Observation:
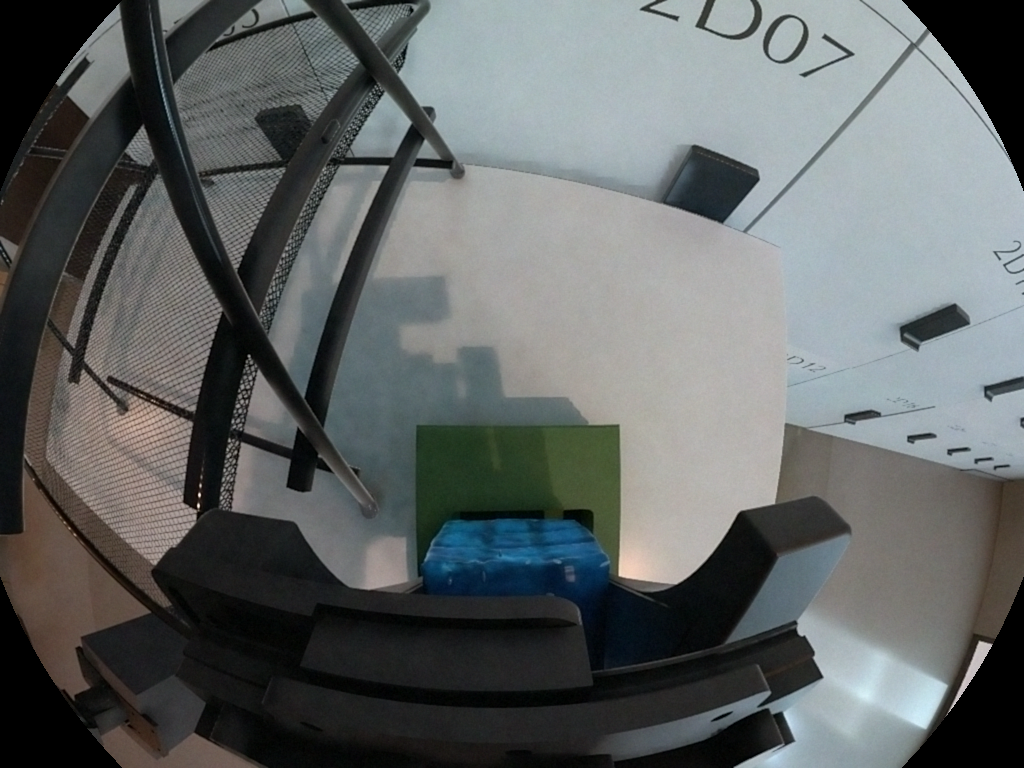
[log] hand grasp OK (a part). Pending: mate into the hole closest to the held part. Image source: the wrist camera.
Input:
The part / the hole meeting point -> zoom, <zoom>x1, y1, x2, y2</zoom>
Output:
<zoom>350, 420, 650, 720</zoom>
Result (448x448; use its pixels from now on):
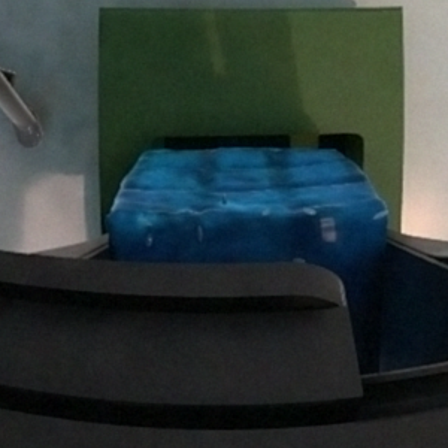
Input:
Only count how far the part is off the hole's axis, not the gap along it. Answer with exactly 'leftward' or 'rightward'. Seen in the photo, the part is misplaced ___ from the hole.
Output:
leftward
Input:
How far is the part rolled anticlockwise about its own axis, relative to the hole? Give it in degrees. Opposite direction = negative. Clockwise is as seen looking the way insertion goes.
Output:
+0.8
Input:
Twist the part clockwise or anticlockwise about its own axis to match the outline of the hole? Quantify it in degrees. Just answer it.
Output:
clockwise, 0.8°
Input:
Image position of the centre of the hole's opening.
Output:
(258, 230)
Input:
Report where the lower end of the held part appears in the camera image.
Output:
(242, 235)
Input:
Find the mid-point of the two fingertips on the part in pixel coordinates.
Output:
(241, 237)
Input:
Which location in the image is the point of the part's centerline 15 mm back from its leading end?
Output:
(243, 253)
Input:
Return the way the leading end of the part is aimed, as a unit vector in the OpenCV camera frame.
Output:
[-0.02, 0.15, 0.99]
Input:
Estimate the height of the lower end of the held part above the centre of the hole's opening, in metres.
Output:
0.003 m
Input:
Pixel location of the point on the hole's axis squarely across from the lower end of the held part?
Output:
(258, 234)
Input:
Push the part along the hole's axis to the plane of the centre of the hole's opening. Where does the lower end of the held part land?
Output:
(242, 232)
